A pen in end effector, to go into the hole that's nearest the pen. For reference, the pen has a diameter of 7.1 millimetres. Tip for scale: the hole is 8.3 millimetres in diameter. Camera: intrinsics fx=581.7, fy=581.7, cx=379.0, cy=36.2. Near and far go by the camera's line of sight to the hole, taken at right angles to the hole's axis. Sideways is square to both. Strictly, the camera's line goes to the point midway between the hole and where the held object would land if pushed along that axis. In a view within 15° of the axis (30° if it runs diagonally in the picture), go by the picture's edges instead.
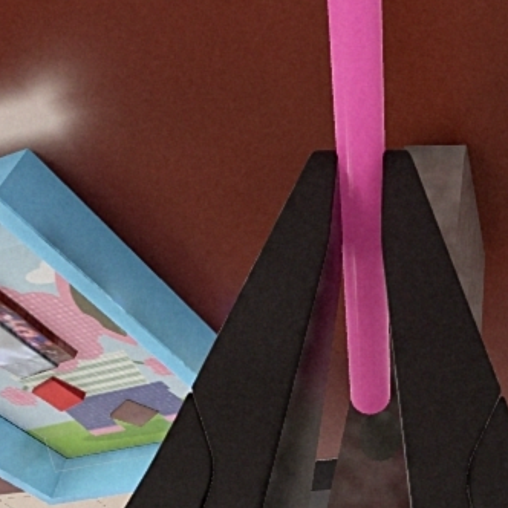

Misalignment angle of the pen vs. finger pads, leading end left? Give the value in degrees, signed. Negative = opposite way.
0
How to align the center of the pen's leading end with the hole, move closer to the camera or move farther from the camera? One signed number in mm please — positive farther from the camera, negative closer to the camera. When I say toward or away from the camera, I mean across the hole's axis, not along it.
-2.4
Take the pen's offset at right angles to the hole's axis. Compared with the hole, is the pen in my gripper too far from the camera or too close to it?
It's too far from the camera.
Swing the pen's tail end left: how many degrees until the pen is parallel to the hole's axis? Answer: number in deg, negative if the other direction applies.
14
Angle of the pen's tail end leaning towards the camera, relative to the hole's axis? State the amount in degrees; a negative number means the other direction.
-6
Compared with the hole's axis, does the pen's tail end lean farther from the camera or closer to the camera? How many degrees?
Farther, 6°
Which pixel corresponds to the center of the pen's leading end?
(370, 394)
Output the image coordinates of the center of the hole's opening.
(380, 435)
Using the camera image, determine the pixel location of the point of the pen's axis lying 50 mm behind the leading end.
(361, 160)
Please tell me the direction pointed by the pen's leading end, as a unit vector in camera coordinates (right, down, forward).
[0.02, 0.93, 0.37]
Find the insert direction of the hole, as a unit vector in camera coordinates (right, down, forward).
[0.20, 0.82, 0.53]
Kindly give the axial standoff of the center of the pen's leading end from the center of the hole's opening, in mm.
9.5 mm
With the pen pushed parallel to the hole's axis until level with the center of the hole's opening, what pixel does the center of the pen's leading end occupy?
(380, 419)
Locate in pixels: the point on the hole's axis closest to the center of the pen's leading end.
(370, 410)
